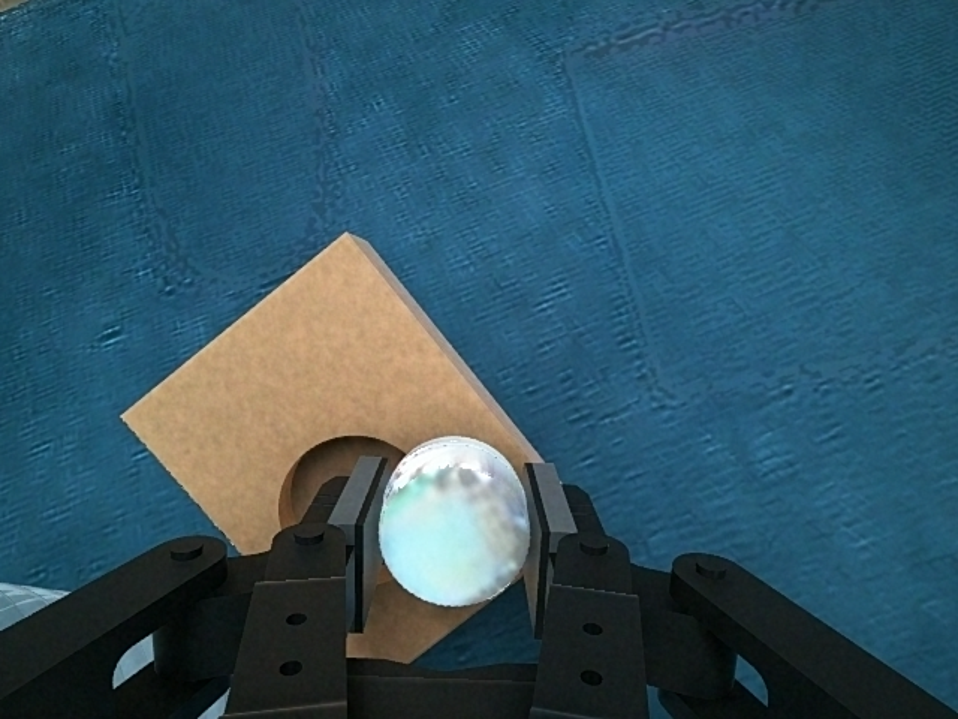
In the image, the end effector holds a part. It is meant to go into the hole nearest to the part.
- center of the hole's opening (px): [356, 512]
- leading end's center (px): [455, 501]
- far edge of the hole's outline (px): [338, 585]
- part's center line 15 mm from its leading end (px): [454, 528]
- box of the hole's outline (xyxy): [278, 435, 434, 586]
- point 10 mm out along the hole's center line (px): [349, 527]
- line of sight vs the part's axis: 21°
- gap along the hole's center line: 8.9 mm
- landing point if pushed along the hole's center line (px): [455, 489]
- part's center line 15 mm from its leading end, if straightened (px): [454, 525]
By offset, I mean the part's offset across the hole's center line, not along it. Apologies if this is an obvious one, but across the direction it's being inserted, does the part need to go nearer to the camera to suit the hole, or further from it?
further
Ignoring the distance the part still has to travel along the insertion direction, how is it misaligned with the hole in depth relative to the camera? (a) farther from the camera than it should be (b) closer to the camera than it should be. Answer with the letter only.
b
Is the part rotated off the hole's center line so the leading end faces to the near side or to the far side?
near side
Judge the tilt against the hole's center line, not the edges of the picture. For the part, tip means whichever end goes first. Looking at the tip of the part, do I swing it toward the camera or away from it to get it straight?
Away
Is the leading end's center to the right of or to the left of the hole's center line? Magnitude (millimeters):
right, 21.9 mm
